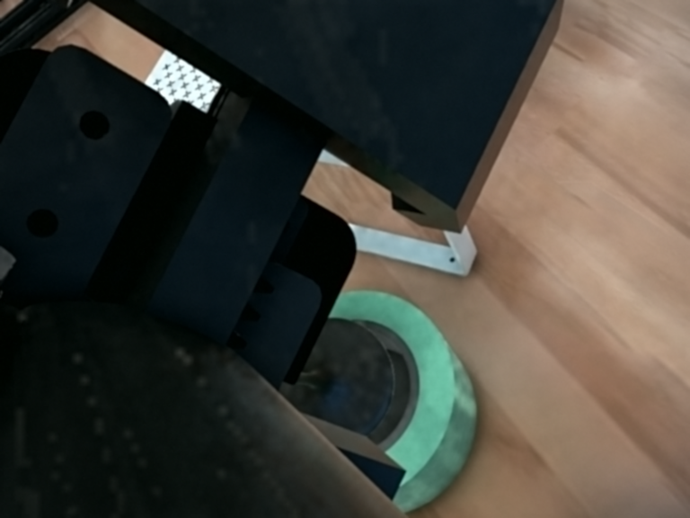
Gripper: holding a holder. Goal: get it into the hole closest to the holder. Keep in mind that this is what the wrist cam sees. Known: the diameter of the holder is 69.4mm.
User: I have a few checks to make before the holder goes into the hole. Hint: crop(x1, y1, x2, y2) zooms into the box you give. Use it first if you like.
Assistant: crop(240, 308, 450, 518)
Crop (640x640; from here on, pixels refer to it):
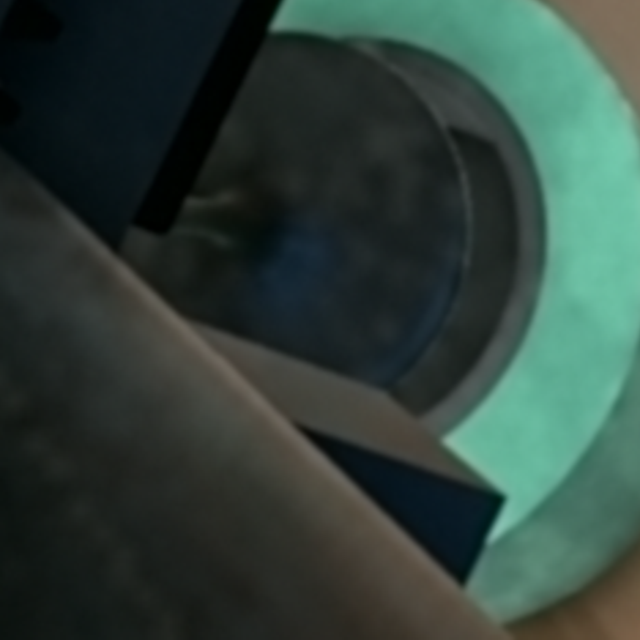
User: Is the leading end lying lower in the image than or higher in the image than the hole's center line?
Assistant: higher
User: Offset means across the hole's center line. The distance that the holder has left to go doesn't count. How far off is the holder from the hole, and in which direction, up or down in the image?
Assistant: 1.1 mm up
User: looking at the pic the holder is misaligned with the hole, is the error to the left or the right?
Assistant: to the left
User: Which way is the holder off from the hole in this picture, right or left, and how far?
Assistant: Left, 4.1 mm
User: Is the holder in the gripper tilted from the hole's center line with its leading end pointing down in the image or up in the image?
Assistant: up
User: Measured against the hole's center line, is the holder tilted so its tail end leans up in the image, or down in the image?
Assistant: down
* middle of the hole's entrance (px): (329, 247)
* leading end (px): (281, 224)
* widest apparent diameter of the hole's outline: 399 px
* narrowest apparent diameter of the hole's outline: 353 px
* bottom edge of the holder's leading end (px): (295, 425)
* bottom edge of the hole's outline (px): (329, 450)
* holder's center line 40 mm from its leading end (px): (209, 217)
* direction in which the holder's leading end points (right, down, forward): [0.27, 0.21, 0.94]
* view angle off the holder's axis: 17°
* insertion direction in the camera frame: [0.37, 0.44, 0.82]
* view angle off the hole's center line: 27°
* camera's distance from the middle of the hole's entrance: 35.6 cm
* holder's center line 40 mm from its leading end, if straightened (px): (186, 155)
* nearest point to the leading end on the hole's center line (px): (302, 228)
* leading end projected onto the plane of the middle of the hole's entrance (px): (308, 243)
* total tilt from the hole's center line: 16°
